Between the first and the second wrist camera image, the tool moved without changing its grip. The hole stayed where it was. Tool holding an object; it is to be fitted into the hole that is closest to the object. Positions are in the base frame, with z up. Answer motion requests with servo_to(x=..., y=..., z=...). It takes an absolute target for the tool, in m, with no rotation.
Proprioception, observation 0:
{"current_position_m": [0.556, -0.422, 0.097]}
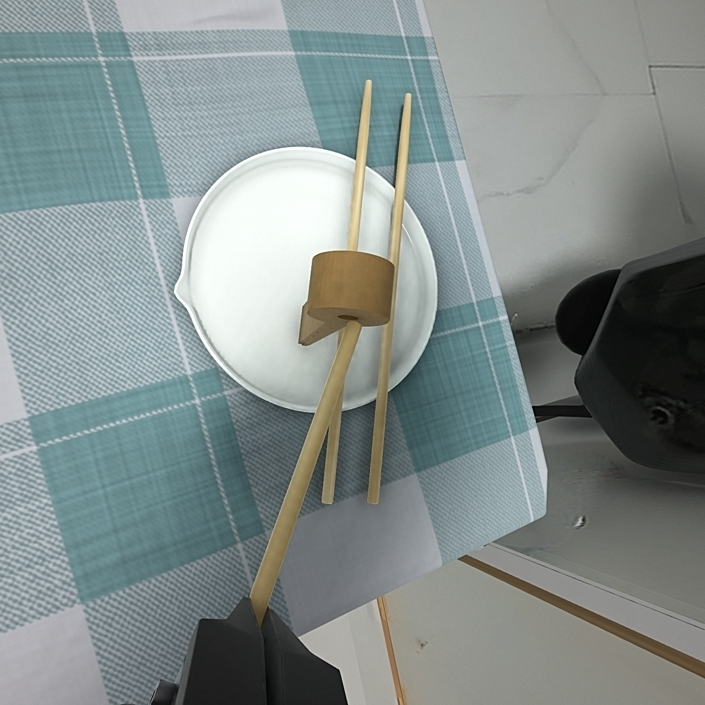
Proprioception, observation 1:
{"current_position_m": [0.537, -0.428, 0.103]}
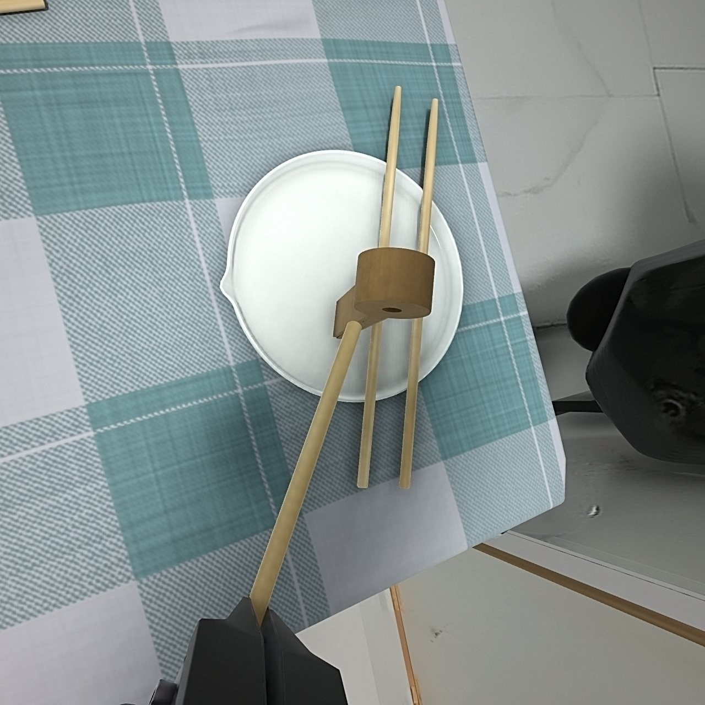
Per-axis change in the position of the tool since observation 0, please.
[-0.019, -0.006, 0.006]
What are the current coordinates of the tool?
[0.537, -0.428, 0.103]
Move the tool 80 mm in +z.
servo_to(x=0.537, y=-0.428, z=0.183)
